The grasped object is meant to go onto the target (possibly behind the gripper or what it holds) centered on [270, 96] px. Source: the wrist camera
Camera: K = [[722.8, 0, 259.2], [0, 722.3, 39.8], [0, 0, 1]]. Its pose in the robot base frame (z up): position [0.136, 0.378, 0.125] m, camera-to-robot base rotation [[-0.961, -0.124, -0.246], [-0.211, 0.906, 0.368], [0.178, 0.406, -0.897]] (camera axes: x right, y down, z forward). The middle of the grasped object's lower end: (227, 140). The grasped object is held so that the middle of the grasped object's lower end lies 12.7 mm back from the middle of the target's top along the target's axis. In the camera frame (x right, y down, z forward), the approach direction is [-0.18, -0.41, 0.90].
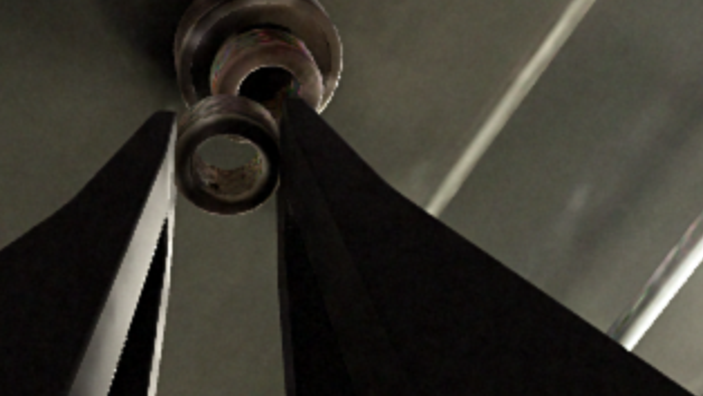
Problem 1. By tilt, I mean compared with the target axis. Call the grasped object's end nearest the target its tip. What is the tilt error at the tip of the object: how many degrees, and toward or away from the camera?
7° away from the camera

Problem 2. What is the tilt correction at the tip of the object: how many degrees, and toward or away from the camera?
7° toward the camera

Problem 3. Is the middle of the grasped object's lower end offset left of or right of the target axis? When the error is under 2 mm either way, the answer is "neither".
left

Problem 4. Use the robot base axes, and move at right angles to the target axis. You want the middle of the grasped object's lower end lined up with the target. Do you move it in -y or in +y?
-y

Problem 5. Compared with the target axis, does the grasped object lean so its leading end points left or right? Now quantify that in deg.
right, 6°

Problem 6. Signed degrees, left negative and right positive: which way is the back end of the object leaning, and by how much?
-6°

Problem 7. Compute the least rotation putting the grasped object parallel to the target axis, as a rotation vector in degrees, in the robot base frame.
[-4, -9, 0]
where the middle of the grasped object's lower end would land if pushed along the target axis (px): (217, 100)
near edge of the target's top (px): (255, 48)

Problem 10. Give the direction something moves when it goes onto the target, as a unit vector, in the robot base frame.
[0.00, 0.00, -1.00]

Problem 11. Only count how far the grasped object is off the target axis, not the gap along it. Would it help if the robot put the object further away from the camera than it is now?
Yes

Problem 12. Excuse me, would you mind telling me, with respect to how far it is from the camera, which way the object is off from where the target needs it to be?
Too near the camera
